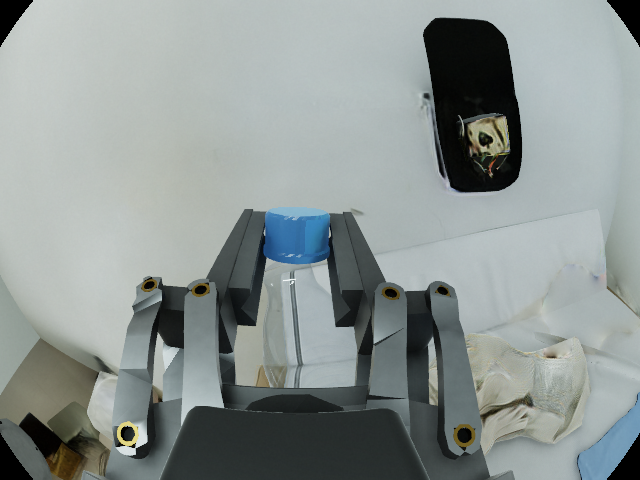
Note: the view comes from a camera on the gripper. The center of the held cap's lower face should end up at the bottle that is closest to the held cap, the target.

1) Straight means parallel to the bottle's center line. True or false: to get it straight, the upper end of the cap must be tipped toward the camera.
True
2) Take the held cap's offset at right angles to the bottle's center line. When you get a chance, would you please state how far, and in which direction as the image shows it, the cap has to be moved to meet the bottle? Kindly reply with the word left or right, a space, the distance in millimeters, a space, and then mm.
left 7.4 mm
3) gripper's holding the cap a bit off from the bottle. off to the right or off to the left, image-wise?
to the right
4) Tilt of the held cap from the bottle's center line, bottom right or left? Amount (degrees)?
Left, 17°
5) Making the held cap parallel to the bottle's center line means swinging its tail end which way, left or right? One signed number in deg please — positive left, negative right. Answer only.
+17
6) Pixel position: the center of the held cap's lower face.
[296, 252]
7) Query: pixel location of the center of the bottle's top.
[286, 270]
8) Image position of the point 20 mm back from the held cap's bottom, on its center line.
[297, 212]
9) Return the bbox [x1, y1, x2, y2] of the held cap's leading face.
[263, 243, 329, 264]
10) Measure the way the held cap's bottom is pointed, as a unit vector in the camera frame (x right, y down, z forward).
[-0.05, 0.96, 0.26]
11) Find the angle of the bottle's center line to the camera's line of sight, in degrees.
59°
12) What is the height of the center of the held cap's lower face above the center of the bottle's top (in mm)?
8.1 mm
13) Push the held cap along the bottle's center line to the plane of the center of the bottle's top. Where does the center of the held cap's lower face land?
[300, 266]
